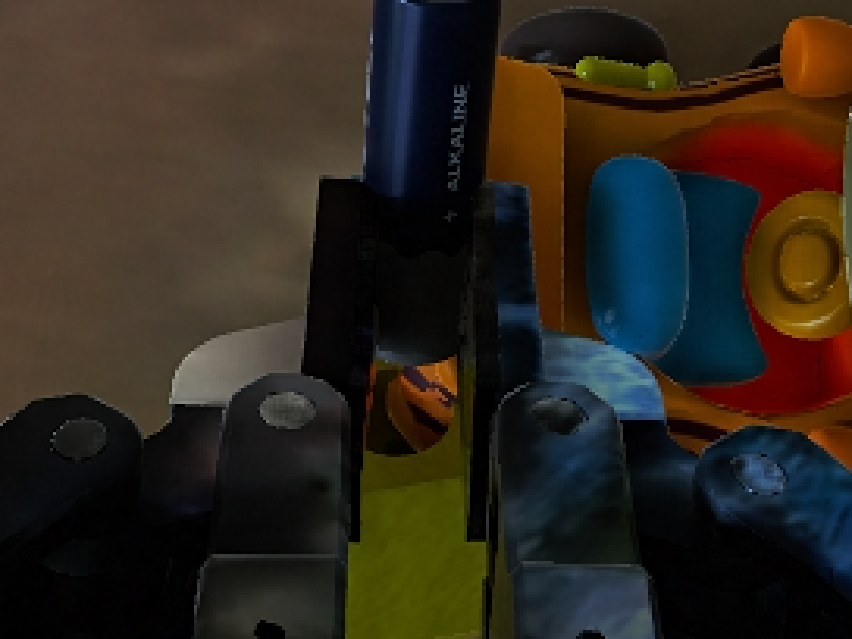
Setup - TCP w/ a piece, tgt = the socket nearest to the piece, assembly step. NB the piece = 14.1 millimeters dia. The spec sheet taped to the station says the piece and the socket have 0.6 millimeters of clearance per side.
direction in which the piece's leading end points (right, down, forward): [-0.09, 0.86, 0.50]
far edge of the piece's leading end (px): (412, 302)
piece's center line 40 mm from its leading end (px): (433, 56)
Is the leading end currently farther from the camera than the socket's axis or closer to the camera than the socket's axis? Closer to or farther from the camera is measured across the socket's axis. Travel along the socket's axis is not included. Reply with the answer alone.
closer
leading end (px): (411, 338)
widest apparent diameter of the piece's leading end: 114 px
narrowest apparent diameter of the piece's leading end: 73 px
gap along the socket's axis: 25.8 mm
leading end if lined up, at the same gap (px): (402, 276)
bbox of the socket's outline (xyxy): [339, 368, 452, 456]
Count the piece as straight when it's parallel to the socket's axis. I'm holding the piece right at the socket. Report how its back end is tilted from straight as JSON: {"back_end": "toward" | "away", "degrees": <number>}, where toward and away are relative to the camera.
{"back_end": "away", "degrees": 8}
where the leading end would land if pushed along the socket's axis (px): (404, 473)
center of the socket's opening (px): (395, 411)
